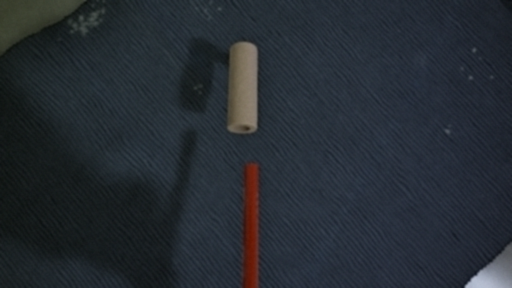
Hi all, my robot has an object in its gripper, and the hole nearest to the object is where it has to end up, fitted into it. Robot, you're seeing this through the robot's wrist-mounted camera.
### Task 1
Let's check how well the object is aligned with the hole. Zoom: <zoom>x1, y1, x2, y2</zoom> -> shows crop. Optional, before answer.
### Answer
<zoom>180, 120, 310, 250</zoom>
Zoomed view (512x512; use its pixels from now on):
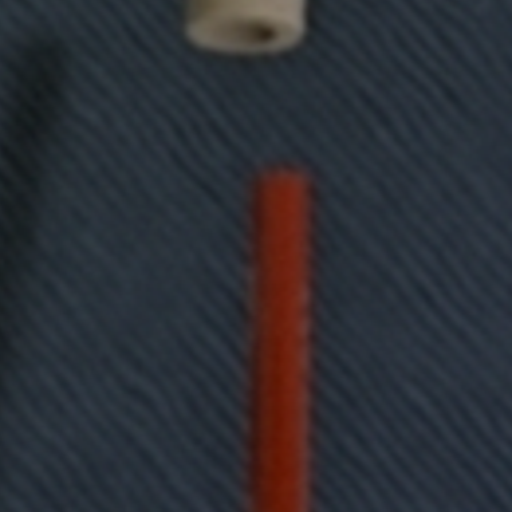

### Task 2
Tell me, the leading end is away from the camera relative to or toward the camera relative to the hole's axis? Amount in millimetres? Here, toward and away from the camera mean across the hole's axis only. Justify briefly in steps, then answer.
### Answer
Leading end at (280, 177), hole at (244, 34)
Gap along the axis ≈ 20.9 mm
Pushed straight in, it lands at (281, 33)
Its miss has a component of 1.8 px toward the camera
Scale that way ≈ 2.34 px/mm
Offset = 1.8 / 2.34 = 0.8 mm
=> toward, 0.8 mm
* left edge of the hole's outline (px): (211, 33)
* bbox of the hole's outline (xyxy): [211, 23, 277, 44]
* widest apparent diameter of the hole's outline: 66 px
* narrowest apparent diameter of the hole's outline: 22 px
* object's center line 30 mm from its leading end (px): (278, 405)
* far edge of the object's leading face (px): (279, 183)
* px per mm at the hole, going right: 7.0
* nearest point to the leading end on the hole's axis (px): (241, 178)
